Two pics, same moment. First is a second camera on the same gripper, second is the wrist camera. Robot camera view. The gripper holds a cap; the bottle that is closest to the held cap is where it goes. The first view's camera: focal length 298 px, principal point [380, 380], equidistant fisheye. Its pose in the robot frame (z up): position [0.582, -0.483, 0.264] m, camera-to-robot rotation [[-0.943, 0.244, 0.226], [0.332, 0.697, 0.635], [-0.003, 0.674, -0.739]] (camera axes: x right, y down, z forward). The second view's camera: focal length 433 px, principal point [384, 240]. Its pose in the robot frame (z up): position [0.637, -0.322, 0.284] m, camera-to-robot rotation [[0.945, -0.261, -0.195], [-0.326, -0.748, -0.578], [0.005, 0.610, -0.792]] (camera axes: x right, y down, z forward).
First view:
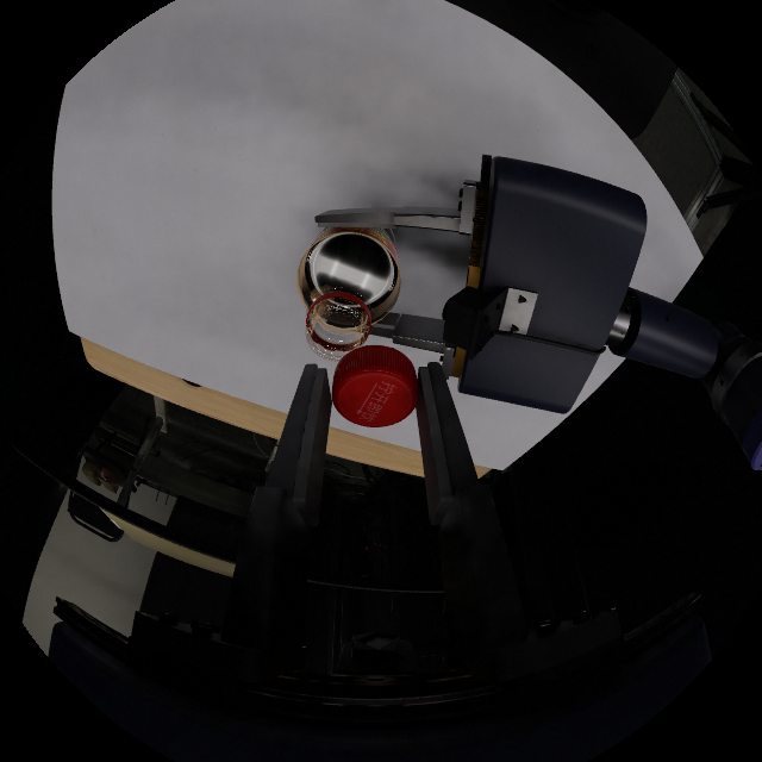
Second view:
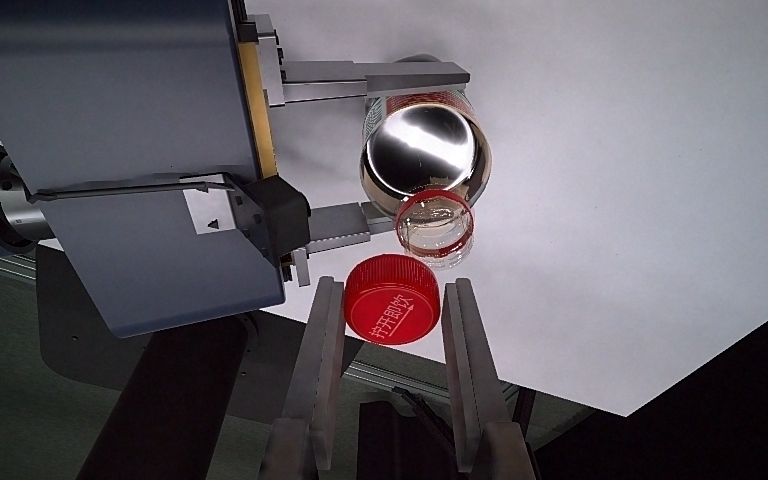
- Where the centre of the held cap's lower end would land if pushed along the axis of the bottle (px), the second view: [390, 243]
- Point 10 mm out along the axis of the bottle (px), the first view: [332, 353]
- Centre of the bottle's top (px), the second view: [437, 246]
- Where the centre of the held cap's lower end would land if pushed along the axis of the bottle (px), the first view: [376, 341]
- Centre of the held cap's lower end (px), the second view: [391, 288]
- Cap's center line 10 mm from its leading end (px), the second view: [391, 311]
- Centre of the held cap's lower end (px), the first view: [375, 377]
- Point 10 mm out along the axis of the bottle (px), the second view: [440, 264]
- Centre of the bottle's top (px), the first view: [335, 339]

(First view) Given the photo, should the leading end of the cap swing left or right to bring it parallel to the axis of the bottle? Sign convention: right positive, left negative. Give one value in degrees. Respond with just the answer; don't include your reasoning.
1
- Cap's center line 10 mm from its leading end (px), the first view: [375, 397]
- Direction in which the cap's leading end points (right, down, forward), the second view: [0.01, -0.62, 0.79]
